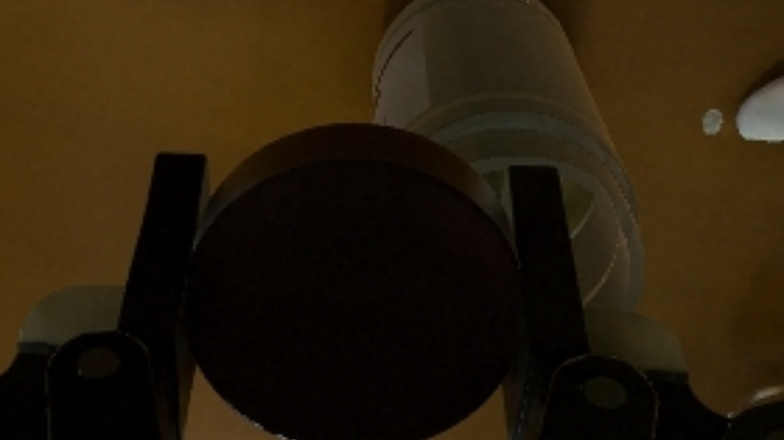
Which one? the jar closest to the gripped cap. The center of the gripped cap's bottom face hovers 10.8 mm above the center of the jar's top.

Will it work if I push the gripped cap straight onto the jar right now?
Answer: Not yet. Shift the gripped cap 22.0 mm to the right and 8.8 mm away from the viewer. Then slide it straight on.

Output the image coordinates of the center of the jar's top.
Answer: (511, 275)

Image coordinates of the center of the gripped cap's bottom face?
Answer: (353, 270)

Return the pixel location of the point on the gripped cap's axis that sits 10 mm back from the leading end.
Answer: (353, 309)

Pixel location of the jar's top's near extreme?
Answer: (505, 155)

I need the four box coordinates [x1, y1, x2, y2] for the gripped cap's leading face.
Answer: [192, 121, 515, 401]

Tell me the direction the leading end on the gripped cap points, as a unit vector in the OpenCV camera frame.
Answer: [0.04, -0.45, 0.89]

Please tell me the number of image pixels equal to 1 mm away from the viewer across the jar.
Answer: 5.9
